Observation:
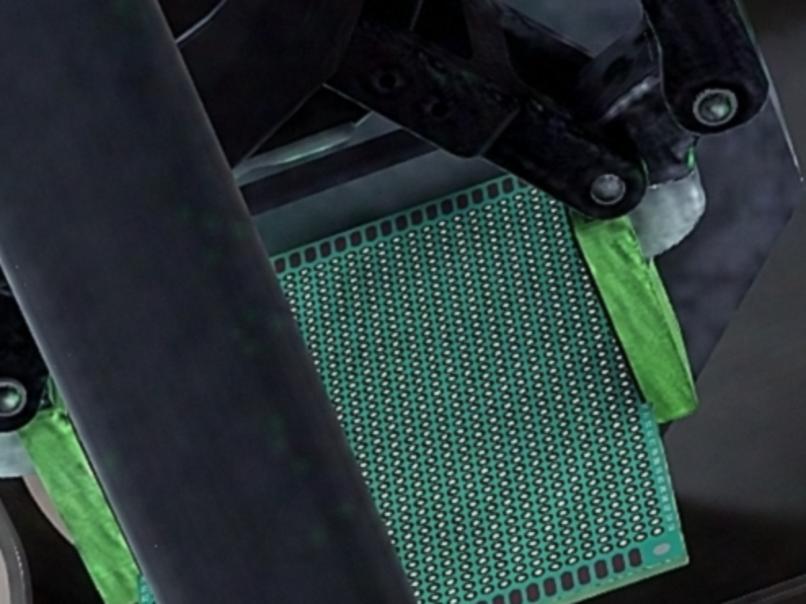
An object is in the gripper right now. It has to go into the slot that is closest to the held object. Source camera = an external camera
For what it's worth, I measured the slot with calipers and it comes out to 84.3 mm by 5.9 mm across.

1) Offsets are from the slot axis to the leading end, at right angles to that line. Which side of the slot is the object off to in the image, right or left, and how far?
Left, 9 mm
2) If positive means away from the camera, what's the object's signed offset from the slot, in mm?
+14 mm
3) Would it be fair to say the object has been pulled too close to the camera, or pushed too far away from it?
pushed
